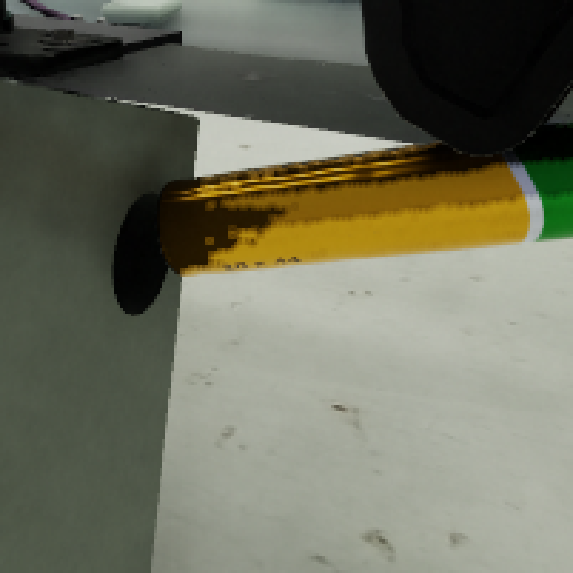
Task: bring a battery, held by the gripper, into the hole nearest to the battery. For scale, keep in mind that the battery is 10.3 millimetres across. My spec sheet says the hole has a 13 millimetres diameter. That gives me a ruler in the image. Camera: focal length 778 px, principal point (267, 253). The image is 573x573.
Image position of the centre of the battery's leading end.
(176, 229)
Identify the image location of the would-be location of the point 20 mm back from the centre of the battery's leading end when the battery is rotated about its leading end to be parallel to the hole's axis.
(364, 259)
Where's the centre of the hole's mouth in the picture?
(144, 254)
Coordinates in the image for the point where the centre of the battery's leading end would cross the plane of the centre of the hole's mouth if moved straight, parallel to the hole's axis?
(153, 225)
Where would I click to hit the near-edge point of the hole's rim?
(114, 250)
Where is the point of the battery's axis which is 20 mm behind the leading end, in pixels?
(363, 206)
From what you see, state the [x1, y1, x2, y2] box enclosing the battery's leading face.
[152, 180, 199, 277]
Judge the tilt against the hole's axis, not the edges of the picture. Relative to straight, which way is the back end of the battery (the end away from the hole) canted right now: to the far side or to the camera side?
Camera side
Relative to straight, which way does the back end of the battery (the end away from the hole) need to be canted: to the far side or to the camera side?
Far side
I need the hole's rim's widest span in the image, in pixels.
124
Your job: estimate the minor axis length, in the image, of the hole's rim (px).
56
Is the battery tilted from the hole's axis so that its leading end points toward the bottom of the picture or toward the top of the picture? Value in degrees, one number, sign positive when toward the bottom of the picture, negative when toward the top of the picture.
14
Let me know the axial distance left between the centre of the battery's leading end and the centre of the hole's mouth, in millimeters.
2.7
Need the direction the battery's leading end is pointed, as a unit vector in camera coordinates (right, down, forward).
[-0.93, 0.10, 0.36]
